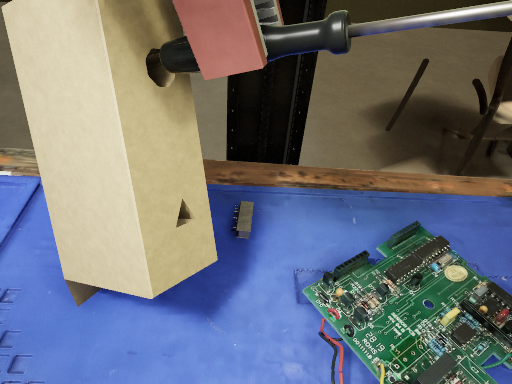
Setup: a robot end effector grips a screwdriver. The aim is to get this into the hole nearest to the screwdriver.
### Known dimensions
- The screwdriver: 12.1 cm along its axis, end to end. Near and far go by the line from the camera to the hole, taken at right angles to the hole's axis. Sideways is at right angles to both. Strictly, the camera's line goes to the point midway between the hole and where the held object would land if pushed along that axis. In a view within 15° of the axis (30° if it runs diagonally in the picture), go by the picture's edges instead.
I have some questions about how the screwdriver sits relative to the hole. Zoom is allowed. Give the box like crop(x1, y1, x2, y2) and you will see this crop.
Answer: crop(120, 0, 220, 100)
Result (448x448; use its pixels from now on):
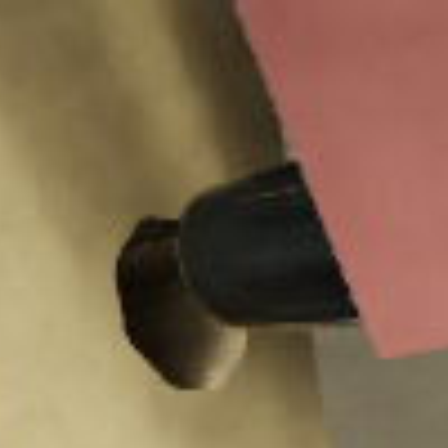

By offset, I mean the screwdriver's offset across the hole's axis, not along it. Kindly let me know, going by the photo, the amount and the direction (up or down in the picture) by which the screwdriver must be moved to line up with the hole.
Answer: Down, 2.5 mm

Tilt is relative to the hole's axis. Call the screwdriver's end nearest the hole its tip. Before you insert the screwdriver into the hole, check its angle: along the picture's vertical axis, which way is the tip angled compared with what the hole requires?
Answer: Up

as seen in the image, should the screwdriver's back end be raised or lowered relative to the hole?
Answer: it should be raised.

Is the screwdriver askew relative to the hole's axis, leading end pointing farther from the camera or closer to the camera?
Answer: closer

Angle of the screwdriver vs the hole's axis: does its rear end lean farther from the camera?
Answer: yes
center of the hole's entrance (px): [183, 304]
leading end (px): [205, 261]
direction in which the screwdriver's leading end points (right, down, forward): [-0.92, -0.02, 0.40]
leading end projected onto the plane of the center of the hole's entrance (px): [172, 270]
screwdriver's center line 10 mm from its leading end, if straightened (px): [305, 232]
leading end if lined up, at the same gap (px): [216, 295]
